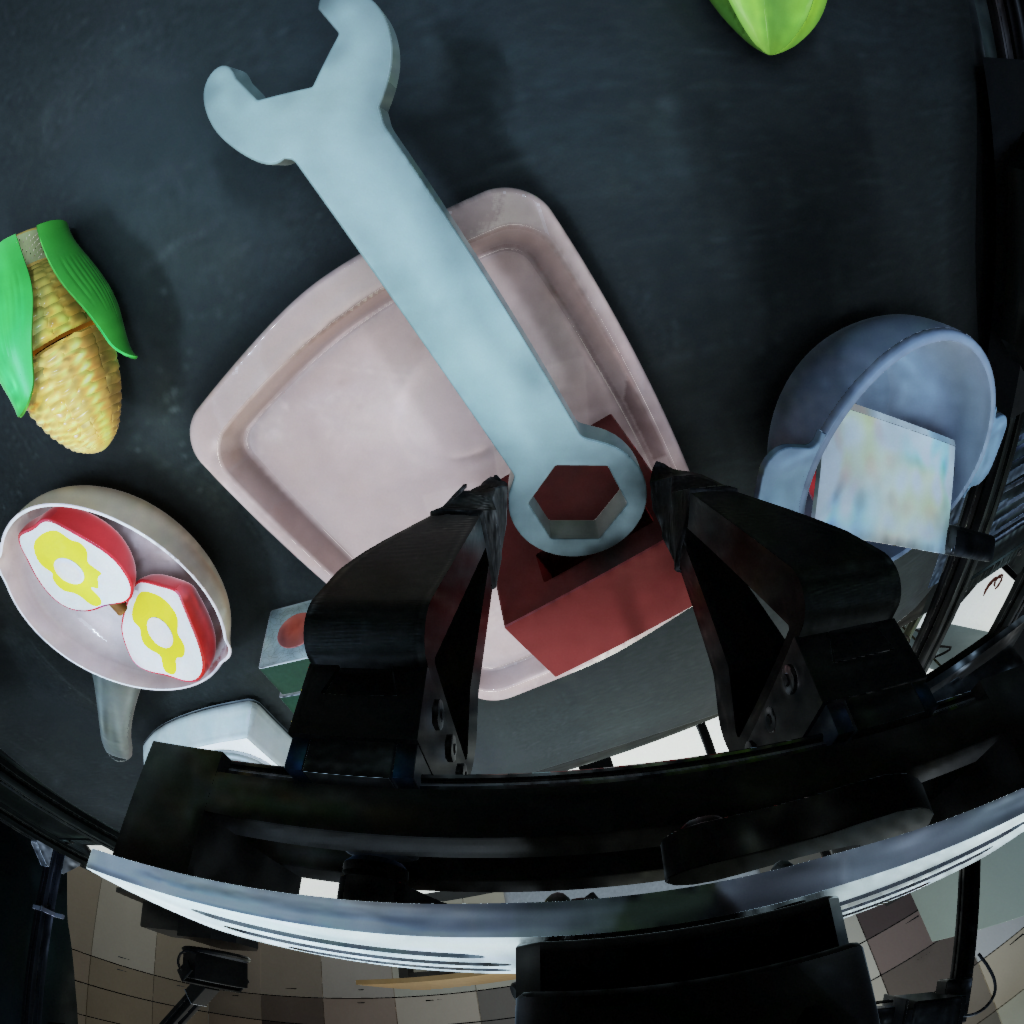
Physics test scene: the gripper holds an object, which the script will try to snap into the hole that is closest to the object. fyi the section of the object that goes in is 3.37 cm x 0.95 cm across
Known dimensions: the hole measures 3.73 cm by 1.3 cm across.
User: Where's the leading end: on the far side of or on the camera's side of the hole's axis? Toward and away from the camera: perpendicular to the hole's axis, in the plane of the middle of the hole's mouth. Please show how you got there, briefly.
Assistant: Leading end at [605, 539], hole at [592, 538]
Gap along the axis ≈ 0.7 mm
Pushed straight in, it lands at [605, 541]
Its miss has a component of 9.4 px towards the camera
Scale that way ≈ 2.28 px/mm
Offset = 9.4 / 2.28 = 4.1 mm
So: camera's side
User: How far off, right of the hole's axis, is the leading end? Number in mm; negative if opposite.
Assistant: 2.9
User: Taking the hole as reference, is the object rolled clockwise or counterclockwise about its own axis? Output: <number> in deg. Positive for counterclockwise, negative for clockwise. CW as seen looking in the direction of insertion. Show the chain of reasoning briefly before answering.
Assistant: Across its leading end, its midline runs from [582, 550] to [627, 529]
Matched to the hole, that would run from [583, 551] to [626, 527]
So it's rolled about 6° clockwise
So: -6
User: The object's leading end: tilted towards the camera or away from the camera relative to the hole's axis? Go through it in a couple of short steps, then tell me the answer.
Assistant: Leading end at [605, 539]
50 mm back along its center line: [520, 402]
If it were straight, that would be at [520, 411]
The difference has a component of 9.1 px away from the camera
At about 1.82 px/mm, that's 9.1 / 1.82 = 5.0 mm
Its rear end leans asin(5.0 / 50) = 6° that way, so its leading end points towards the camera
So: towards
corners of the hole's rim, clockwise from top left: [535, 554], [639, 495], [654, 521], [543, 582]
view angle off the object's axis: 53°
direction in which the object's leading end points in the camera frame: [0.51, 0.71, 0.49]
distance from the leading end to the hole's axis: 5.0 mm
